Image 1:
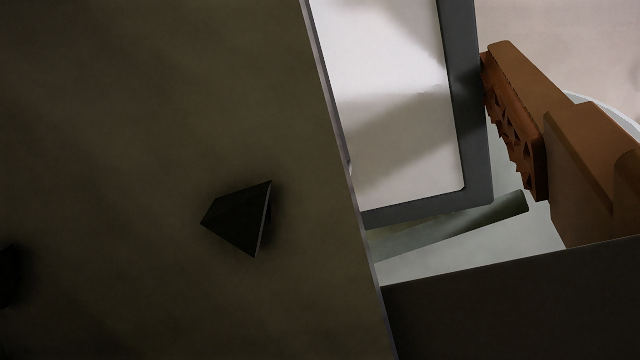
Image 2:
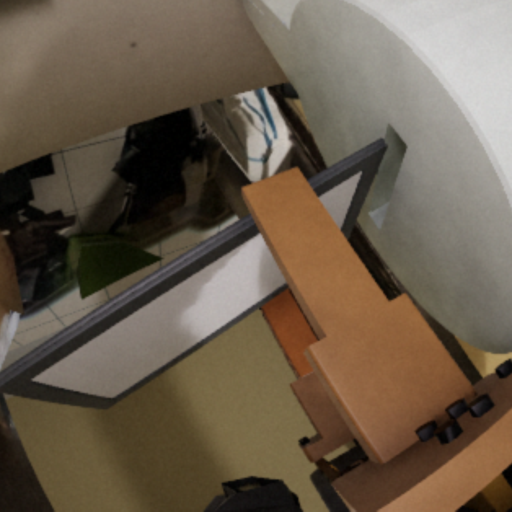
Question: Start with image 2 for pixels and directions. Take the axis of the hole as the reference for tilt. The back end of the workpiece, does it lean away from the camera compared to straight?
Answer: No
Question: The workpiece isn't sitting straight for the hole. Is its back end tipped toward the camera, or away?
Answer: Toward
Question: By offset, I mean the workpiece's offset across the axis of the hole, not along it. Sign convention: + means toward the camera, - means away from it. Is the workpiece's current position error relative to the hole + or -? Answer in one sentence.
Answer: The error is -.
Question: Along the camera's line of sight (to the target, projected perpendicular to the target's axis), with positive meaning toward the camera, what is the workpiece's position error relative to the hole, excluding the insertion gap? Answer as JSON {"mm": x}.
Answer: {"mm": -3.5}
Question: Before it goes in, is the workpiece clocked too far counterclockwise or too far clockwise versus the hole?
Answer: counterclockwise
